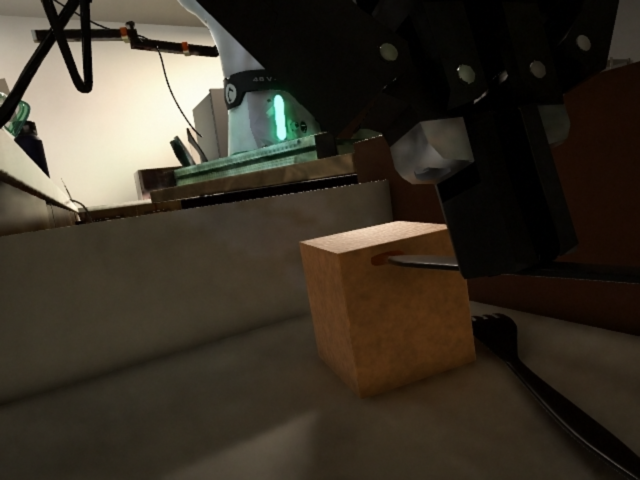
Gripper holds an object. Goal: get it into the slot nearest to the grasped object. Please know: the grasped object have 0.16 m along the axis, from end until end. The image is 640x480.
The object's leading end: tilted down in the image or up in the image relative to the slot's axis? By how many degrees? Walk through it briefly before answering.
Leading end at (393, 259)
50 mm back along its center line: (479, 264)
If it were straight, that would be at (479, 281)
The difference has a component of 16.7 px up in the image
At about 3.56 px/mm, that's 16.7 / 3.56 = 4.7 mm
Its rear end leans asin(4.7 / 50) = 5° that way, so its leading end points down in the image
Answer: down, 5°
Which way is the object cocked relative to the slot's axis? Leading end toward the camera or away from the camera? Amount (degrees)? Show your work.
Leading end at (393, 259)
50 mm back along its center line: (479, 264)
If it were straight, that would be at (479, 281)
The difference has a component of 3.3 px toward the camera
At about 2.91 px/mm, that's 3.3 / 2.91 = 1.1 mm
Its rear end leans asin(1.1 / 50) = 1° that way, so its leading end points away from the camera
Answer: away, 1°
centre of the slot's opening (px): (387, 258)
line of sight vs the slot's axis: 29°
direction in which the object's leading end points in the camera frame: [-0.32, 0.02, 0.95]
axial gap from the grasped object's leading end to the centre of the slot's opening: 5.0 mm
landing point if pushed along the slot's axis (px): (387, 258)
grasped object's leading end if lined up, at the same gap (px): (394, 259)
